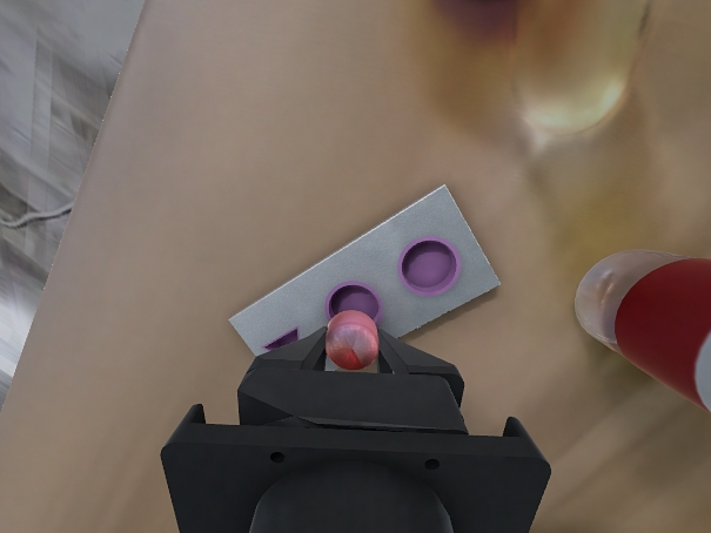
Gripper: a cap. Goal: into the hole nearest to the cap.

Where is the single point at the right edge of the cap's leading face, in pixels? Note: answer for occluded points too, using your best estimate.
(377, 337)
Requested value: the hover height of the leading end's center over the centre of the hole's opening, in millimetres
6.9 mm
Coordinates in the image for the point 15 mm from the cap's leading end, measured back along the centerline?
(351, 346)
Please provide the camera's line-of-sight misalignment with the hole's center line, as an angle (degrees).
22°
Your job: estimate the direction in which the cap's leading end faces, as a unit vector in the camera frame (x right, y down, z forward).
[0.03, -0.30, 0.95]
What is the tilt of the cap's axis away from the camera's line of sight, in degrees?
30°
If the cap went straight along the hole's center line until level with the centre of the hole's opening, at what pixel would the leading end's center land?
(352, 328)
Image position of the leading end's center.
(352, 333)
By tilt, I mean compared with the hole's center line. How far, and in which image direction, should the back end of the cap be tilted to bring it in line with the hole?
4° to the left
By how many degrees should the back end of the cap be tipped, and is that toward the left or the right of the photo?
4°, toward the left.
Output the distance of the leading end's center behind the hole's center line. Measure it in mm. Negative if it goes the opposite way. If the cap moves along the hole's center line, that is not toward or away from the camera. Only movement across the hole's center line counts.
13.3
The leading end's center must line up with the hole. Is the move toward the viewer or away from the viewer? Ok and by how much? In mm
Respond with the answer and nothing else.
toward, 13.3 mm
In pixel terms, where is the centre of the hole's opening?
(353, 309)
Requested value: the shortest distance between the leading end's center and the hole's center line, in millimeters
13.4 mm
